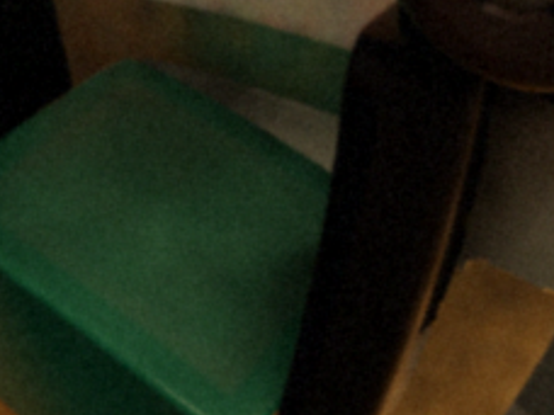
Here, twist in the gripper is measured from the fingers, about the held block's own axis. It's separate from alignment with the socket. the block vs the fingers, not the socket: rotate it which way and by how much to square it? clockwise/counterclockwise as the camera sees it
counterclockwise, 15.2°

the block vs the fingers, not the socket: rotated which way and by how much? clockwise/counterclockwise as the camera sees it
clockwise, 15.2°

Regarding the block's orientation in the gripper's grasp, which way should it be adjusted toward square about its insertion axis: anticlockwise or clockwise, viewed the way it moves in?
Anticlockwise

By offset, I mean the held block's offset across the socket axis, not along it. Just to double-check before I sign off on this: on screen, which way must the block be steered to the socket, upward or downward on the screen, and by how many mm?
Downward, 2 mm

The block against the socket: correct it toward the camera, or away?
toward the camera

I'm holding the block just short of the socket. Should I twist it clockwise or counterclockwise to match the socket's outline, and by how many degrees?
Counterclockwise, 13.9 degrees.

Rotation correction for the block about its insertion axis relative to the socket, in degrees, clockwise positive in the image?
-13.9
